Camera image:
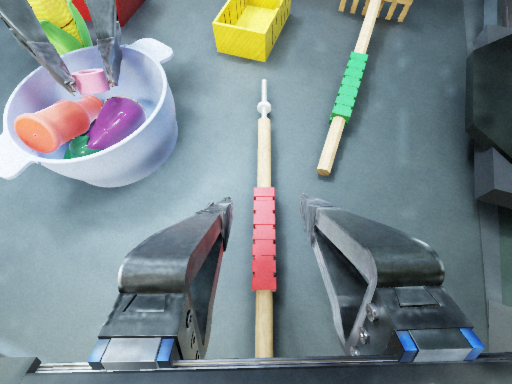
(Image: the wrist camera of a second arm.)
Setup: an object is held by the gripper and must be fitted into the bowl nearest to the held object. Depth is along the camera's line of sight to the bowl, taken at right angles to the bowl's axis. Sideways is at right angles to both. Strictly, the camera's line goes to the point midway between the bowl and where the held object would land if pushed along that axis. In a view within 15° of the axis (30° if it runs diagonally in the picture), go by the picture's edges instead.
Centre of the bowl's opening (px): [87, 96]
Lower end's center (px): [95, 90]
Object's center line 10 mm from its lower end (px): [89, 76]
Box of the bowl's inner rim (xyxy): [8, 46, 163, 159]
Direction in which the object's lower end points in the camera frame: [0.05, 0.80, 0.60]
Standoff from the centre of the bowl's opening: 5.8 mm
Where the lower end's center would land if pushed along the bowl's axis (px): [100, 96]
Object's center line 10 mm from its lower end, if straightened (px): [86, 79]

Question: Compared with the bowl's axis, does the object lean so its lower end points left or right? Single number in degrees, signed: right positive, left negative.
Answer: -17.6

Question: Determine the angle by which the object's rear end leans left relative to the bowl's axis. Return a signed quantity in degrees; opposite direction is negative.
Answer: -17.6

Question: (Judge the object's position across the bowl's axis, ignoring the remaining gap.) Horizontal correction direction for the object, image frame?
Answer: left

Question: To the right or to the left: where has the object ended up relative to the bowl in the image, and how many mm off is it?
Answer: To the right, 6.8 mm

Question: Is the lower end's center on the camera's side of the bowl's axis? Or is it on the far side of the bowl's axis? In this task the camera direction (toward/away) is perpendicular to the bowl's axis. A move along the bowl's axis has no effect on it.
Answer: Camera's side

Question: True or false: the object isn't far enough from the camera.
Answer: True

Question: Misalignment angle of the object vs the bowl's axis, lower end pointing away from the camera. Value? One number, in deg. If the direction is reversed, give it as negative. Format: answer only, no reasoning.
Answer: -22.6
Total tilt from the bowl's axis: 28.4°
